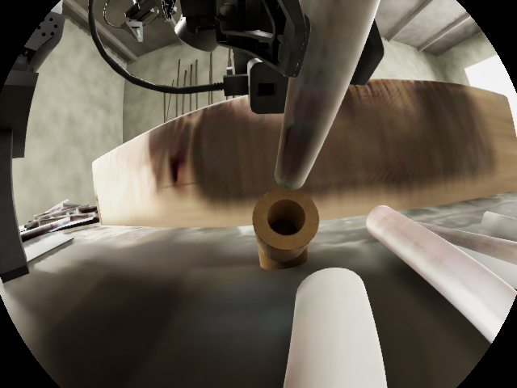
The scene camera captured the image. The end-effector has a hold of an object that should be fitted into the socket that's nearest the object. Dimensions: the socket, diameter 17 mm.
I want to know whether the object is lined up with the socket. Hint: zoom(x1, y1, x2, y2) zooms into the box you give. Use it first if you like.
zoom(180, 40, 410, 270)
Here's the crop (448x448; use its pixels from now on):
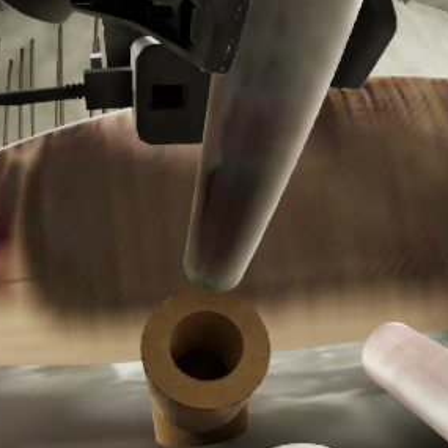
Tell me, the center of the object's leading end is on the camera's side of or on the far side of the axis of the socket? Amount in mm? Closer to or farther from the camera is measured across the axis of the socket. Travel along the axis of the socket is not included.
far side, 13.7 mm
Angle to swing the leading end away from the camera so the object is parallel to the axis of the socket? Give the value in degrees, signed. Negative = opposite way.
5
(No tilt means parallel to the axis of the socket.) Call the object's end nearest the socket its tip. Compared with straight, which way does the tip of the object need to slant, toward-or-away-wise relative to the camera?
Away from the camera
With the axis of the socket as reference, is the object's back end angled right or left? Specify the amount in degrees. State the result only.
right, 6°
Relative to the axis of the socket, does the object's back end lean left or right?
right
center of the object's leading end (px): (212, 269)
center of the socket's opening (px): (206, 344)
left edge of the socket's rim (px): (169, 337)
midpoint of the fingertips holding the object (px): (291, 37)
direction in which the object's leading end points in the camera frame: [-0.07, 0.53, 0.84]
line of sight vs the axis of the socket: 22°
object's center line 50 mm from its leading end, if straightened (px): (239, 47)
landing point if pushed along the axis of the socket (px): (209, 291)
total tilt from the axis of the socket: 8°
